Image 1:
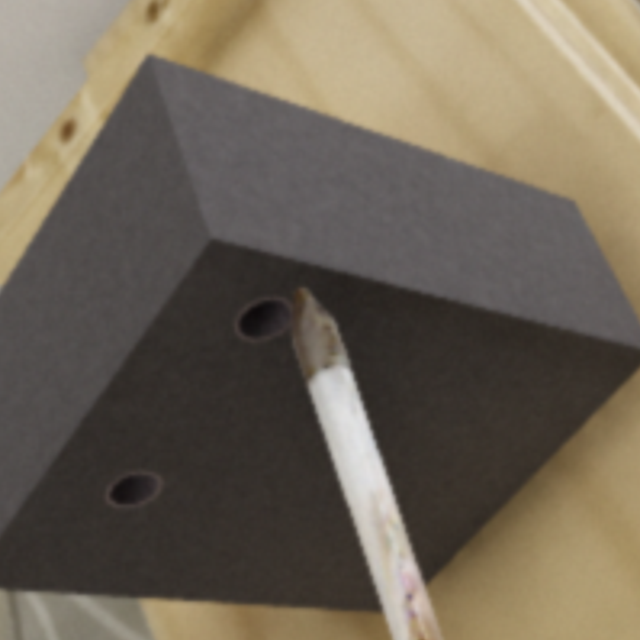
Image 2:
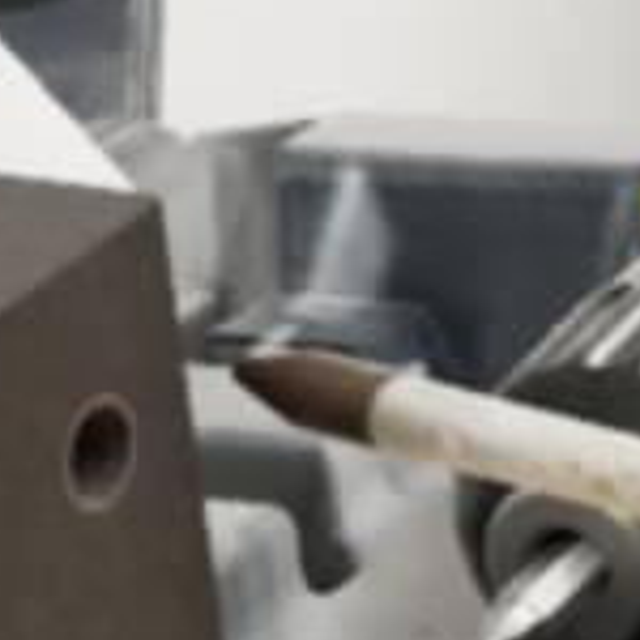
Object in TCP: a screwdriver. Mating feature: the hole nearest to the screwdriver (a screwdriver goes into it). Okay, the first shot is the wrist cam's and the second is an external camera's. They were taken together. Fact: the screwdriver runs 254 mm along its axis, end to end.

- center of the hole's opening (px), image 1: (264, 319)
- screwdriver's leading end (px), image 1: (299, 291)
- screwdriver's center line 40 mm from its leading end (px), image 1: (407, 586)
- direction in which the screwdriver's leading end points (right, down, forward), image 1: [-0.36, -0.80, 0.47]
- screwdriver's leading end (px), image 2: (237, 370)
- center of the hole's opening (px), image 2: (100, 452)
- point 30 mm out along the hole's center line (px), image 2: (493, 514)
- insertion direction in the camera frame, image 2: [-0.83, -0.14, 0.54]
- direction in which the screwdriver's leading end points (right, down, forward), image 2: [-0.80, -0.21, 0.56]
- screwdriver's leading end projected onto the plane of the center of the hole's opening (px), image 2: (177, 361)
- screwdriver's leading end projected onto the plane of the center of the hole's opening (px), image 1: (289, 263)
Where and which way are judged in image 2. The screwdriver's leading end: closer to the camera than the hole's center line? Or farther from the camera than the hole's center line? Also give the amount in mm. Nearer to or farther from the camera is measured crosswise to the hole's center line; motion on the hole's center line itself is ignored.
farther, 7.3 mm
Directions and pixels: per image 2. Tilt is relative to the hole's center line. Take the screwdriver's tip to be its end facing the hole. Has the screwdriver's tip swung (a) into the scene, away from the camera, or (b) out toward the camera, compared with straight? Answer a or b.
a
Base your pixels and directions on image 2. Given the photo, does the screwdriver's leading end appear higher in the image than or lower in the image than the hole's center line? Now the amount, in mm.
higher, 6.6 mm
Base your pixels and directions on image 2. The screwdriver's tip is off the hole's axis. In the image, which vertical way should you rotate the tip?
Down
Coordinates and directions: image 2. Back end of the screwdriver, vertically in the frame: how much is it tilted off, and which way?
4.3°, down
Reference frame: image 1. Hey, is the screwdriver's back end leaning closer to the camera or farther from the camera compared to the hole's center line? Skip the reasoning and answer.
farther
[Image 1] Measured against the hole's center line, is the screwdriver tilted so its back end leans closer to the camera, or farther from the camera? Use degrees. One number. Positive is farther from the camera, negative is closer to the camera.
4.6
